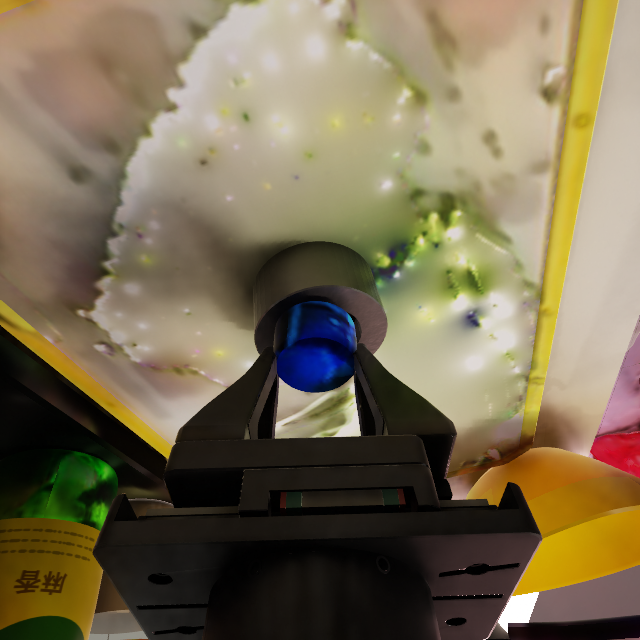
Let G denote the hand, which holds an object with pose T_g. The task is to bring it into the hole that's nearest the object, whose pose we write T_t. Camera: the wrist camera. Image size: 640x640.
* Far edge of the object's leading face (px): [319, 361]
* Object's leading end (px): [315, 333]
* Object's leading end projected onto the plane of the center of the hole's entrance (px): [313, 324]
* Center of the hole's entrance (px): [322, 337]
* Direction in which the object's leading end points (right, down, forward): [-0.02, -0.64, 0.77]
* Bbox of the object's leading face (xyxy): [275, 301, 355, 361]
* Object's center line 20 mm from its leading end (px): [315, 364]

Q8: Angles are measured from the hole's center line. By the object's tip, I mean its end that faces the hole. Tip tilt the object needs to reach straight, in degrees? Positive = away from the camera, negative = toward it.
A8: -7°

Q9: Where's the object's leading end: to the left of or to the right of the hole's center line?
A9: Left

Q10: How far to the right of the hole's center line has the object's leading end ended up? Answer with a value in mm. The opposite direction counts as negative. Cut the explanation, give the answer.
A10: -2.9
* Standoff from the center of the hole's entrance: 5.7 mm

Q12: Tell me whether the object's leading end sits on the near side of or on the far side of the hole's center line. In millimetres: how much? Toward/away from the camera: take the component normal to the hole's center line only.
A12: Near side, 9.9 mm
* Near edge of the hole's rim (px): [317, 308]

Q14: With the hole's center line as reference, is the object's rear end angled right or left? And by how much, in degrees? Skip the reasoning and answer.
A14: Left, 5 degrees

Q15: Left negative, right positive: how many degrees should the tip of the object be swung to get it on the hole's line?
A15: -5°
